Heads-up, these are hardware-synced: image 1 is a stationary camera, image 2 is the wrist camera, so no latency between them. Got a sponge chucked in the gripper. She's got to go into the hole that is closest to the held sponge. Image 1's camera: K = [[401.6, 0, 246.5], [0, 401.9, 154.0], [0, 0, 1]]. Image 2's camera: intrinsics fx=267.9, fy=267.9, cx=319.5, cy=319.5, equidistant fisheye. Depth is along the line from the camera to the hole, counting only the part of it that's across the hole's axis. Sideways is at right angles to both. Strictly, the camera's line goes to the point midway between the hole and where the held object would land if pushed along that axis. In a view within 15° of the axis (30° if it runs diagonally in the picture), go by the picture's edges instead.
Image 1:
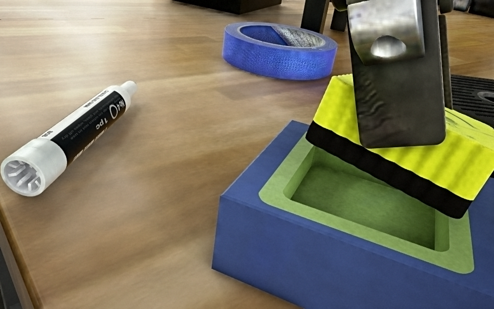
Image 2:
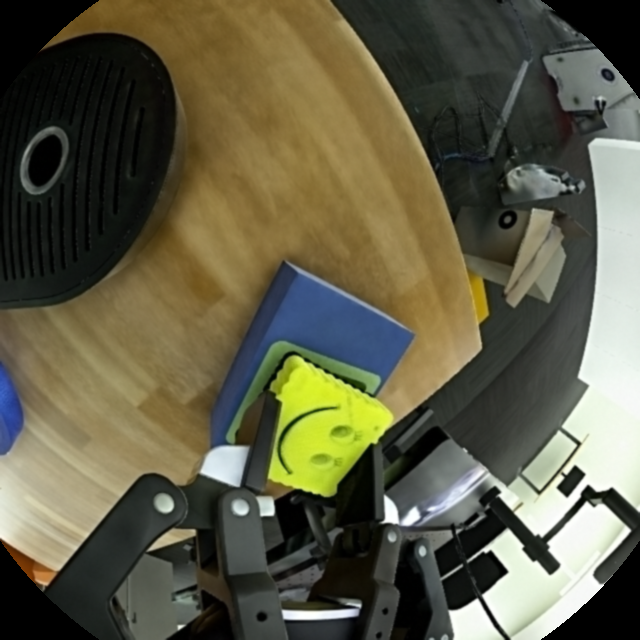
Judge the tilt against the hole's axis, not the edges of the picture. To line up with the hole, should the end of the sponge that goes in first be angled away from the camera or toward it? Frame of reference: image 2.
toward
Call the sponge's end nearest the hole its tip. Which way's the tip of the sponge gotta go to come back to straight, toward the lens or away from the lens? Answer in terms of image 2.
Toward
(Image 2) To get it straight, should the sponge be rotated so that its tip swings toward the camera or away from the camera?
Toward the camera
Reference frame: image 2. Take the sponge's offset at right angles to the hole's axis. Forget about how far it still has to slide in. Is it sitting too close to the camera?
Yes
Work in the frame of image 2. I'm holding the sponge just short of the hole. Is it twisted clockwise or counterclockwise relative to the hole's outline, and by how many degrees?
Clockwise, 7 degrees.
